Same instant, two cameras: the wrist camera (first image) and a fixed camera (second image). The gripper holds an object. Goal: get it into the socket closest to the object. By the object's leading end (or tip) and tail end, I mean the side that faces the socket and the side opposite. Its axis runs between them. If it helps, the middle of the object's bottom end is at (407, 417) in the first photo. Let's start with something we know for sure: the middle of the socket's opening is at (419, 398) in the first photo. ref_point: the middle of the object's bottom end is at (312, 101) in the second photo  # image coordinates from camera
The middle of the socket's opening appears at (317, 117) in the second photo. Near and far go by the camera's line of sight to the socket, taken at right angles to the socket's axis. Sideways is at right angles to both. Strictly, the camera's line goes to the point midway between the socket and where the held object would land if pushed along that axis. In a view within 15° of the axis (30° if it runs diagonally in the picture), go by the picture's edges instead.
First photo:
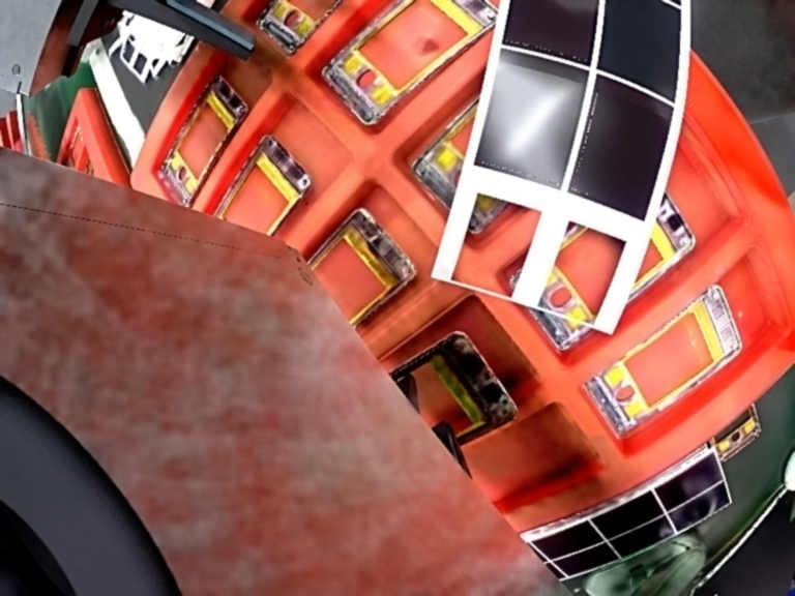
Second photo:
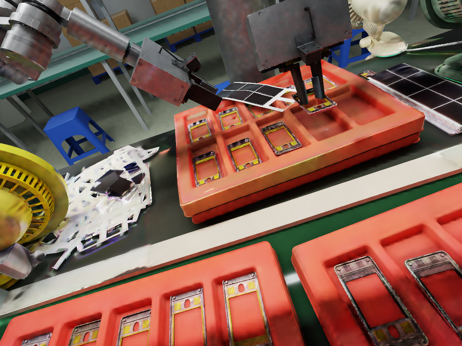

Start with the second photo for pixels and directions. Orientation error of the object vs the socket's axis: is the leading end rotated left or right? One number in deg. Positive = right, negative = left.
2

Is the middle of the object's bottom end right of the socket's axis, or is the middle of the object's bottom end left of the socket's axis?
Left

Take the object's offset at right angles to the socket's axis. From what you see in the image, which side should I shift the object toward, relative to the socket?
The right

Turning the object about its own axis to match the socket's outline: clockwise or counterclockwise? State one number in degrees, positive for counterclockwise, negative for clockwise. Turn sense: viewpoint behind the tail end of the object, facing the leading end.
5

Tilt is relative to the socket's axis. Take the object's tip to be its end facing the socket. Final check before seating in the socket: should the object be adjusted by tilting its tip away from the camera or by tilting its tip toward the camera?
It should be adjusted by tilting its tip 4° away from the camera.

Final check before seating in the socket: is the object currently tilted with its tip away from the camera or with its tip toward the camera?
It is tilted with its tip 4° toward the camera.

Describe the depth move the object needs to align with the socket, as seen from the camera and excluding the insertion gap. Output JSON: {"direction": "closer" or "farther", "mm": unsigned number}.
{"direction": "closer", "mm": 4.9}

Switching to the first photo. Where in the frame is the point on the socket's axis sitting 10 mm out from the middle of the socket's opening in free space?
(414, 407)

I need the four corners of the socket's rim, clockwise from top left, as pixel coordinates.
(319, 404), (470, 288), (546, 382), (383, 470)

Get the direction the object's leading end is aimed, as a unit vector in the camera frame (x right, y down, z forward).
[0.26, -0.22, 0.94]

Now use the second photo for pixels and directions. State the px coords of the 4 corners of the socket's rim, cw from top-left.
(288, 108), (316, 97), (354, 127), (318, 140)

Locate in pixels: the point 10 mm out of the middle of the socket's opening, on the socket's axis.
(317, 112)

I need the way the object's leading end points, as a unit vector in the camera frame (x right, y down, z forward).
[0.30, 0.74, 0.60]

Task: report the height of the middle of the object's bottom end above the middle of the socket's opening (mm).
31.3 mm

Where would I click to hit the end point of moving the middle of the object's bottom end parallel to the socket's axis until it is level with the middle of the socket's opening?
(313, 116)

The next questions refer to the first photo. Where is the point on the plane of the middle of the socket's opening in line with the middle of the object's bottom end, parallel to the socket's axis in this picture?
(424, 385)

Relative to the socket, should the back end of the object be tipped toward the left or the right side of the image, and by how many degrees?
Toward the left side, 2 degrees
